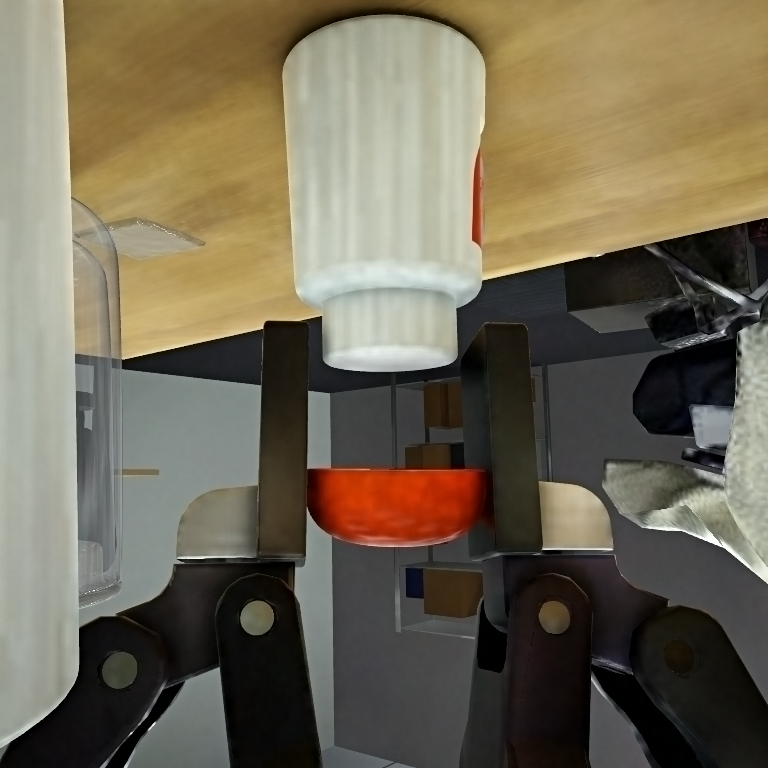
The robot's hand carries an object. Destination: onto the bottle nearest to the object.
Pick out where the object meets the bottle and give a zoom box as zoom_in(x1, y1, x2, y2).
zoom_in(280, 300, 560, 580)
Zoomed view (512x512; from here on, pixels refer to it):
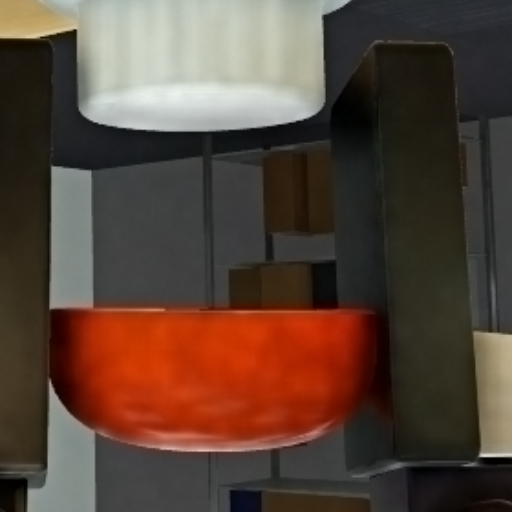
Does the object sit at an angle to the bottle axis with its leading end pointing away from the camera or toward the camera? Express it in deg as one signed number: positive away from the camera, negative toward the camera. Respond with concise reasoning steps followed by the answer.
If it were straight, the object would be seen about 89° from end-on
It's seen about 90° from end-on
Its back end leans 90 - 89 = 1° away from the camera, so its leading end points toward the camera
=> -1
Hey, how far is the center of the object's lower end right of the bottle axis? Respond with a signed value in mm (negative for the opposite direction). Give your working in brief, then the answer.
Leading end at [211, 309], bottle at [202, 114]
Gap along the axis ≈ 17.2 mm
Pushed straight on, it lands at [206, 119]
Its miss has a component of 4.7 px right
Scale that way ≈ 11.09 px/mm
Offset = 4.7 / 11.09 = 0.4 mm
=> 0.4
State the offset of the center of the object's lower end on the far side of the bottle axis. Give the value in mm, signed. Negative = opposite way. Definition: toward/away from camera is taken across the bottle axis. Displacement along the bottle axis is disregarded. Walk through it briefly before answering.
Leading end at [211, 309], bottle at [202, 114]
Gap along the axis ≈ 17.2 mm
Pushed straight on, it lands at [206, 119]
Its miss has a component of 5.0 px away from the camera
Scale that way ≈ 1.77 px/mm
Offset = 5.0 / 1.77 = 2.8 mm
=> 2.8
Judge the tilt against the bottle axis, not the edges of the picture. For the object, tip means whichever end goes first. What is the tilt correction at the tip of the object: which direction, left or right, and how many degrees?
Left, 2°
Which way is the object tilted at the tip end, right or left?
Right
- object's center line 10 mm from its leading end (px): [210, 422]
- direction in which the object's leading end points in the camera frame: [0.00, -0.99, 0.10]
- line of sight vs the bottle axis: 81°
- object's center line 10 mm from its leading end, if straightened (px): [213, 422]
